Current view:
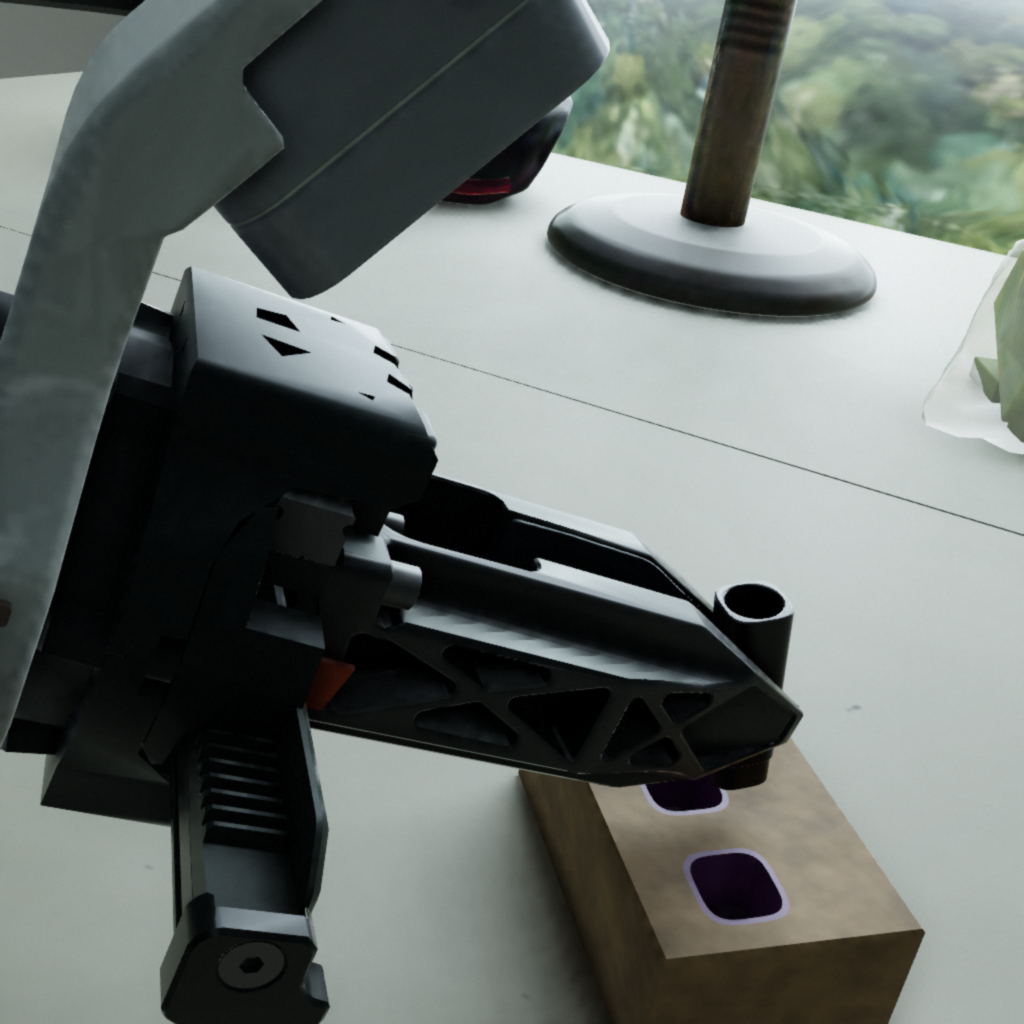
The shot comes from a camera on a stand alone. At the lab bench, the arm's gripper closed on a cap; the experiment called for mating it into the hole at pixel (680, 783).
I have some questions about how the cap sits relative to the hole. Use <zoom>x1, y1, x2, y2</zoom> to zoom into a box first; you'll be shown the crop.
<zoom>560, 530, 930, 900</zoom>
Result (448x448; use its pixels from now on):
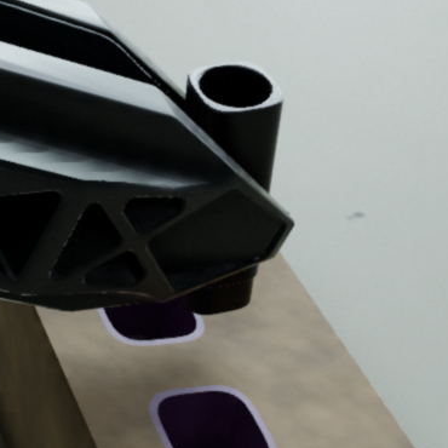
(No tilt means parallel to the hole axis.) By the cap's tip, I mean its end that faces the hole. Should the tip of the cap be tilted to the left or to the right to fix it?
The tip should be tilted to the left.
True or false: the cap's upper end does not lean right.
true
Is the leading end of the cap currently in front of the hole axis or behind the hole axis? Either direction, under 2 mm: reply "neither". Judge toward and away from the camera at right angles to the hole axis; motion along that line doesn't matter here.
In front
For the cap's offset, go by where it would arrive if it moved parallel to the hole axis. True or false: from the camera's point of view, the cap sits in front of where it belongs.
True
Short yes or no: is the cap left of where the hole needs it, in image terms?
No
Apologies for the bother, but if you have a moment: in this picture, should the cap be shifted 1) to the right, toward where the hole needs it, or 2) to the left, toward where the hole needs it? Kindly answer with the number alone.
2
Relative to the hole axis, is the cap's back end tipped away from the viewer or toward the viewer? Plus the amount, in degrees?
3° toward
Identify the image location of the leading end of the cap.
(210, 291)
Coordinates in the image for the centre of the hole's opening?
(146, 306)
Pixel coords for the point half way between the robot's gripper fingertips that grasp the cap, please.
(278, 187)
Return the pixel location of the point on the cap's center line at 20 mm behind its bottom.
(225, 171)
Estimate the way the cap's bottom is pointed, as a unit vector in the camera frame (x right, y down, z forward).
[0.00, 0.87, 0.49]
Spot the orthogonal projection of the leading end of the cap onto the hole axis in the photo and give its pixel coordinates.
(157, 263)
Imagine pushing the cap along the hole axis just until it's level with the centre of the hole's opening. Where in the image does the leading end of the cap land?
(198, 334)
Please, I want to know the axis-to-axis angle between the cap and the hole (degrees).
7
